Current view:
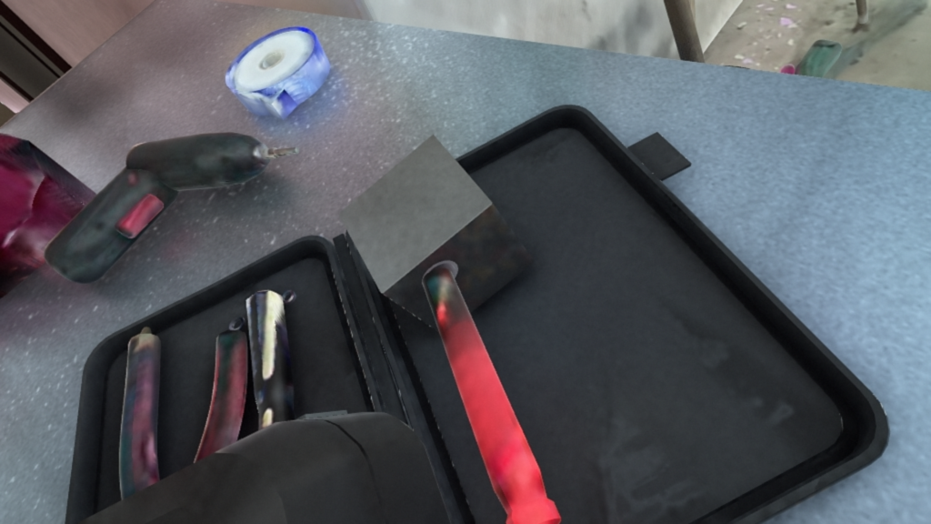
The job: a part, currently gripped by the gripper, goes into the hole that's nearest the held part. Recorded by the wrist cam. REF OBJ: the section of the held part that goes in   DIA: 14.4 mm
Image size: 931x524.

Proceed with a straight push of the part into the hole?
No. Tilt the part's back end 9.3° to the right, pivoting on its leading end. Move the part 2 mm to the right and 18 mm further from the camera. Then push it straight in.
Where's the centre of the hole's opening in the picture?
[440, 275]
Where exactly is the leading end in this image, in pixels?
[437, 278]
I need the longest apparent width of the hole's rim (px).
33 px
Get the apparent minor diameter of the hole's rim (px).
20 px
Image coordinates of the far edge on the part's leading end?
[442, 286]
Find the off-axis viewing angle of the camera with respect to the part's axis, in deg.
53.4°
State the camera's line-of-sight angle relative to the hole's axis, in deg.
53.4°
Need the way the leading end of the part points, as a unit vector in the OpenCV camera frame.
[-0.33, -0.73, 0.60]
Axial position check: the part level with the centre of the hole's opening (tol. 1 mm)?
No
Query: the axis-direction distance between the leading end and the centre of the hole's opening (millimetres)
13 mm
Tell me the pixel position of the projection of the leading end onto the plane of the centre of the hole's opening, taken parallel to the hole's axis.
[423, 257]
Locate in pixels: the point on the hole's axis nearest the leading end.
[453, 296]
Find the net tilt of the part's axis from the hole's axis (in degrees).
9.3°
